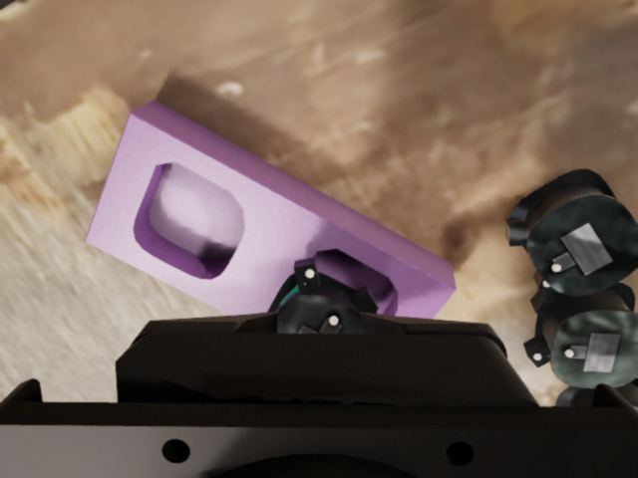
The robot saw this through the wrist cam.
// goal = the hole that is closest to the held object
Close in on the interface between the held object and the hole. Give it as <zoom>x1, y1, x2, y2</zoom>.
<zoom>210, 170, 440, 400</zoom>
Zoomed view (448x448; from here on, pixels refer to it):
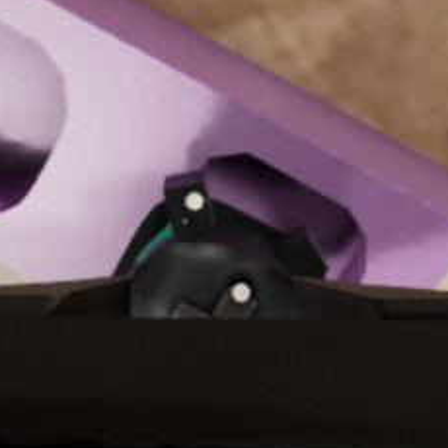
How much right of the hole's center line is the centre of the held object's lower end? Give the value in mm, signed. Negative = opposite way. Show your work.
Leading end at (216, 288), hole at (258, 263)
Gap along the axis ≈ 8.7 mm
Pushed straight in, it lands at (222, 262)
Its miss has a component of 35.6 px left
Scale that way ≈ 5.31 px/mm
Offset = 35.6 / 5.31 = 6.7 mm
=> -6.7
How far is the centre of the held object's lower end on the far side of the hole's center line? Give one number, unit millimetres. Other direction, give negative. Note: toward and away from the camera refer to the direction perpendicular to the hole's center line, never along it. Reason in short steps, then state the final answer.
Leading end at (216, 288), hole at (258, 263)
Gap along the axis ≈ 8.7 mm
Pushed straight in, it lands at (222, 262)
Its miss has a component of 6.3 px away from the camera
Scale that way ≈ 4.44 px/mm
Offset = 6.3 / 4.44 = 1.4 mm
=> 1.4
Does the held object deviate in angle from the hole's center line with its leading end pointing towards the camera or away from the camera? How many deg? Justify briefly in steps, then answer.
If it were straight, the held object would be seen about 35° from end-on
It's seen about 22° from end-on
Its back end leans 35 - 22 = 13° towards the camera, so its leading end points away from the camera
=> 13° away
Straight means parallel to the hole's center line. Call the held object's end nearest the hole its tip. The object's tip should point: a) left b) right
b
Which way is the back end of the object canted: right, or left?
It's canted right.
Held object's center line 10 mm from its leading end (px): (216, 310)
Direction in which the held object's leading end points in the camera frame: [0.00, -0.24, 0.97]
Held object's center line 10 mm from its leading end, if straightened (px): (209, 321)
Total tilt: 14°
